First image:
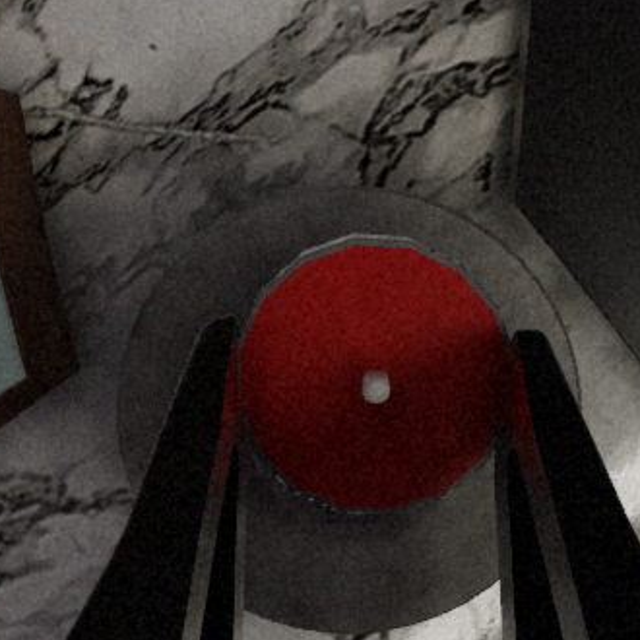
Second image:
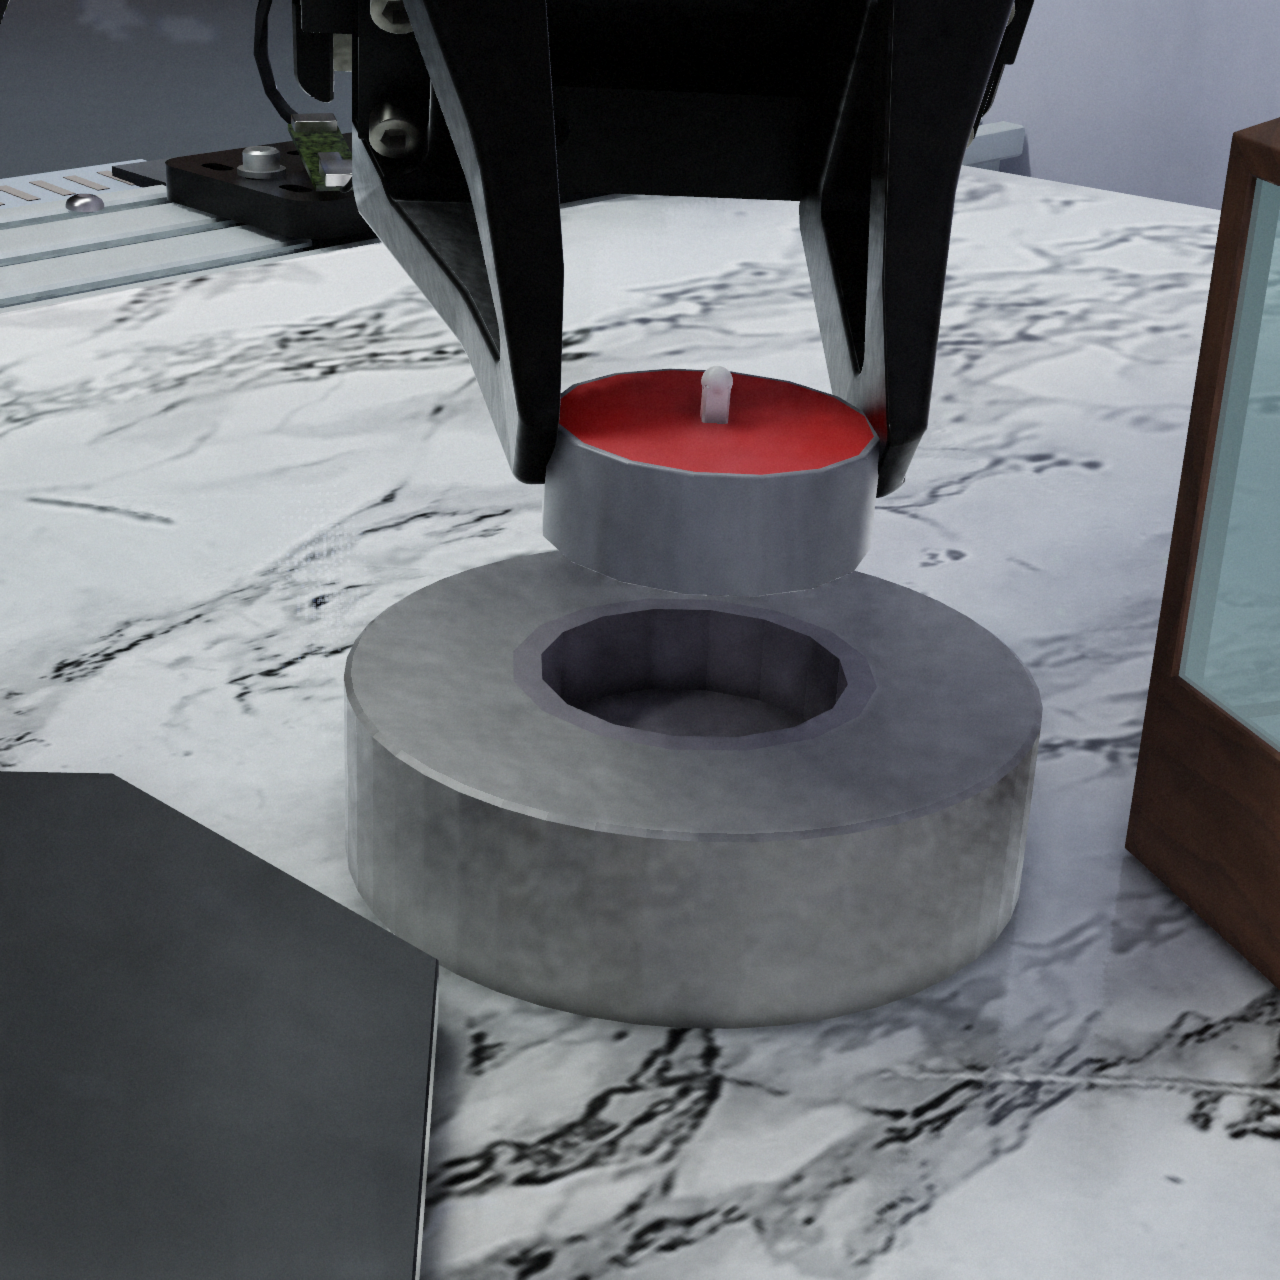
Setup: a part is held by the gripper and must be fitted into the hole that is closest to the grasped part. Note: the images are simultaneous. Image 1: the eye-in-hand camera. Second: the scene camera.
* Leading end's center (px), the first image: [371, 361]
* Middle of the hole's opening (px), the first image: [350, 428]
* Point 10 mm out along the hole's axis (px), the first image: [352, 444]
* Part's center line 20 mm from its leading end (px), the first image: [376, 392]
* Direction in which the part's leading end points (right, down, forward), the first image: [-0.12, -0.12, 0.99]
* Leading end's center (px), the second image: [704, 532]
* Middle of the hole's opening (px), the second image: [693, 669]
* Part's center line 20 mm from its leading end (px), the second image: [718, 368]
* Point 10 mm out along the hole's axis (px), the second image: [697, 597]
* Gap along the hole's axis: 25.9 mm
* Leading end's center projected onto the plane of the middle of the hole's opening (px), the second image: [692, 731]
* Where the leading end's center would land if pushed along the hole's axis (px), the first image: [364, 332]
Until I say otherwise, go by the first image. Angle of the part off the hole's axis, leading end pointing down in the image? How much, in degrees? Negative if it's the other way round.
1
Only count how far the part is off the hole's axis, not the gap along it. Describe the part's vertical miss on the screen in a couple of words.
Too far up
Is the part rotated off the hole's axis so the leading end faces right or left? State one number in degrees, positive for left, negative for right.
-1
